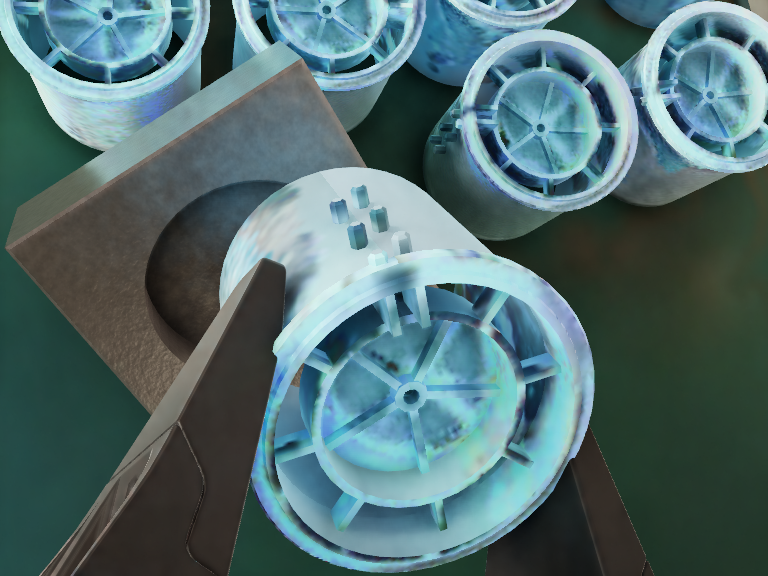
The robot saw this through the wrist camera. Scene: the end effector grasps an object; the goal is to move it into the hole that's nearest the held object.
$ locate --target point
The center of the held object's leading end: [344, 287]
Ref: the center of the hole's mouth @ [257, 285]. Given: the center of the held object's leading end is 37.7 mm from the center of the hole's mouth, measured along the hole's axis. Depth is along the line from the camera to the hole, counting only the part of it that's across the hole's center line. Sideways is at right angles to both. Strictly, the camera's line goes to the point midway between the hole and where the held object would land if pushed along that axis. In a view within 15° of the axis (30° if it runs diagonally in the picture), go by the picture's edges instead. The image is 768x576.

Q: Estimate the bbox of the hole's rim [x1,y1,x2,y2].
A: [145, 180, 363, 382]
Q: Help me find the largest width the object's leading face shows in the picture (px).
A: 249 px
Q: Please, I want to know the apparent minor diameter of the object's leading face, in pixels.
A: 222 px
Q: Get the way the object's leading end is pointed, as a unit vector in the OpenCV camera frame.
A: [-0.28, -0.39, 0.88]
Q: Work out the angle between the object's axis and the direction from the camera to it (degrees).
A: 27 degrees
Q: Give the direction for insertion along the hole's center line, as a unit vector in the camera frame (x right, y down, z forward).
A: [-0.27, -0.38, 0.88]
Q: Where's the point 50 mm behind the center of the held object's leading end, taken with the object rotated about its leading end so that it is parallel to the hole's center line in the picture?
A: [420, 410]
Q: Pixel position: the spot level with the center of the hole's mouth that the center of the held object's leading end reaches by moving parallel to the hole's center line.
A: [308, 228]
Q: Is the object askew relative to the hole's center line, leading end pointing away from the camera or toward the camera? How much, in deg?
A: 0 degrees
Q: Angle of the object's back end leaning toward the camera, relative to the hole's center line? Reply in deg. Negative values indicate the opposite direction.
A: 0
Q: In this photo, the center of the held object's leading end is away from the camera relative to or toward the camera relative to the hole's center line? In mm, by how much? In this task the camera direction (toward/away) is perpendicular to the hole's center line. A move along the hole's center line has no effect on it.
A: toward, 7.7 mm
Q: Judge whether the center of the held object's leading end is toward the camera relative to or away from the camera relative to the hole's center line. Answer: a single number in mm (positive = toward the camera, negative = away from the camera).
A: 7.7
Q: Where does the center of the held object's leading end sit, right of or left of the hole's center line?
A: right
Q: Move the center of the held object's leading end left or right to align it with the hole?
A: left
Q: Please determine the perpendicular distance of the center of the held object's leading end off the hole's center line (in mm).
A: 18.9 mm
